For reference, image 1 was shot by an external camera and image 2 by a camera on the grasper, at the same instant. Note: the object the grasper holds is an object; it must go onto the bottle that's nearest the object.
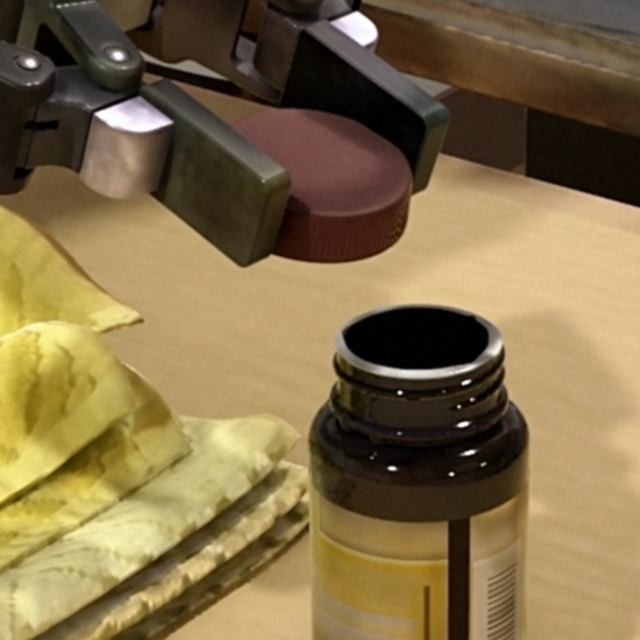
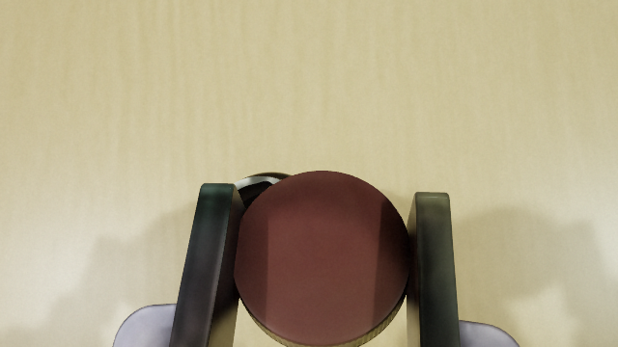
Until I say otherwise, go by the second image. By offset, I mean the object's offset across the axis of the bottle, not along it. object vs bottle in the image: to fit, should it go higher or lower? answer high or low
high

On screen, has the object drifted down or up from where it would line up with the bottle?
Down

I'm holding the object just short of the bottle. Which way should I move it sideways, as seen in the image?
Left.

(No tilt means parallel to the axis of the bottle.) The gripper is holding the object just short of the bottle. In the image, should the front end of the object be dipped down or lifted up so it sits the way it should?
up

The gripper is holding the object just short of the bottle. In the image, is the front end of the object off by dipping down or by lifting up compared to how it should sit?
down
